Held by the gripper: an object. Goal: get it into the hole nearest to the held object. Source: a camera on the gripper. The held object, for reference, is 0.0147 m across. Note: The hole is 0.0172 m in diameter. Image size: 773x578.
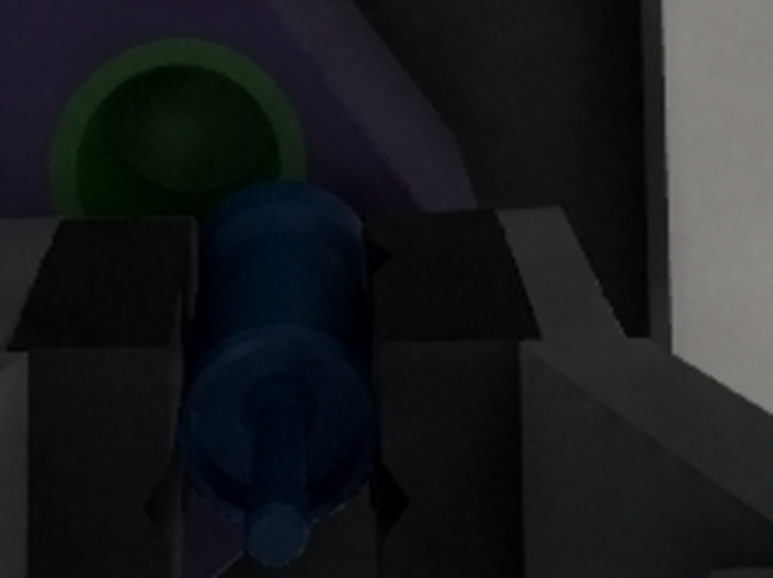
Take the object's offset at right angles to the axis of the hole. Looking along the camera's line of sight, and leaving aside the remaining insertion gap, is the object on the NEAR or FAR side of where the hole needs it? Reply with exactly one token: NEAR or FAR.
FAR
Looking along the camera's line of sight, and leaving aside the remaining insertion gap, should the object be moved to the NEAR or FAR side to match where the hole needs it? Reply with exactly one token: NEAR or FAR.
NEAR
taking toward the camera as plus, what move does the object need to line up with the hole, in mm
+3.8 mm
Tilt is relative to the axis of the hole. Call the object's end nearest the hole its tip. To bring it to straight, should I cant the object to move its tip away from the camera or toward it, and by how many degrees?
Tip away from the camera, 6°
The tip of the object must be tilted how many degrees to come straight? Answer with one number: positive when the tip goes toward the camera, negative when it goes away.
-6°
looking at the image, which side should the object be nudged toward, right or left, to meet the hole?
left
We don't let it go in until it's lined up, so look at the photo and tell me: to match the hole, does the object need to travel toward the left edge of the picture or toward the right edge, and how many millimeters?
Toward the left edge, 9.3 mm
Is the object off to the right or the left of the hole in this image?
The right
